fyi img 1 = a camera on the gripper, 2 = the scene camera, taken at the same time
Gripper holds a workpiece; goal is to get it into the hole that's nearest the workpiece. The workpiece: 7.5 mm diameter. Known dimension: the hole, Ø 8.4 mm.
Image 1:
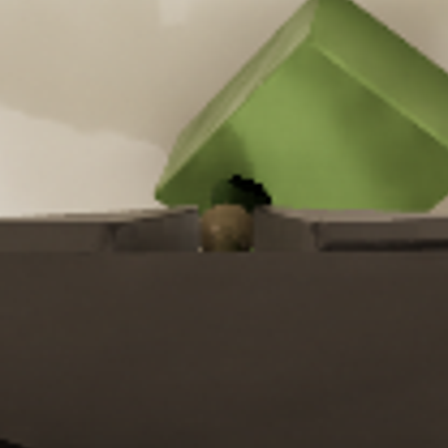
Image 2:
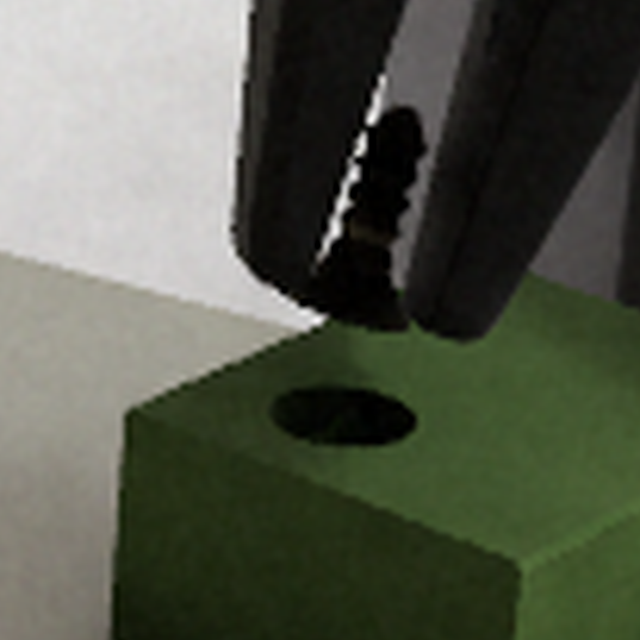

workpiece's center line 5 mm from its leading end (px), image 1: [226, 249]
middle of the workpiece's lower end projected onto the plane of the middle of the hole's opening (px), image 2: [332, 414]
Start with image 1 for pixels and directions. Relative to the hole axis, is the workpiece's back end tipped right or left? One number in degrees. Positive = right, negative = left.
8
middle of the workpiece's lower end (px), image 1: [226, 231]
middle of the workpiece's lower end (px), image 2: [341, 315]
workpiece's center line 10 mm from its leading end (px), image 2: [395, 141]
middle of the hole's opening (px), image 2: [343, 416]
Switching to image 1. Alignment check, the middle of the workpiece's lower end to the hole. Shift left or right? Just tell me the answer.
right
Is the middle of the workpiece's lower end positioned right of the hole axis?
no
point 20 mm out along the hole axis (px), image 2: [373, 76]
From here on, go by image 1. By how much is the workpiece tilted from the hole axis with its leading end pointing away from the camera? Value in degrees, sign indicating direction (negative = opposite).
18
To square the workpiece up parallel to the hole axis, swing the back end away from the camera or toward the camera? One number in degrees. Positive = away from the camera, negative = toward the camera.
18
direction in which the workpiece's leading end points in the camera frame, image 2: [-0.29, 0.94, 0.18]
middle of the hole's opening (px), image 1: [241, 202]
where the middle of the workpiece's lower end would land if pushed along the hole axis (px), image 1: [236, 201]
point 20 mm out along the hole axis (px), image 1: [204, 312]
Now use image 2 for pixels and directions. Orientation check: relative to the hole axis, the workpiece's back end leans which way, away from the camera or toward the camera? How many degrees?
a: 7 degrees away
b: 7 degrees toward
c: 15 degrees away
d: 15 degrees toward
c
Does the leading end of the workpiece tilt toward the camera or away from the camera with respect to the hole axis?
toward
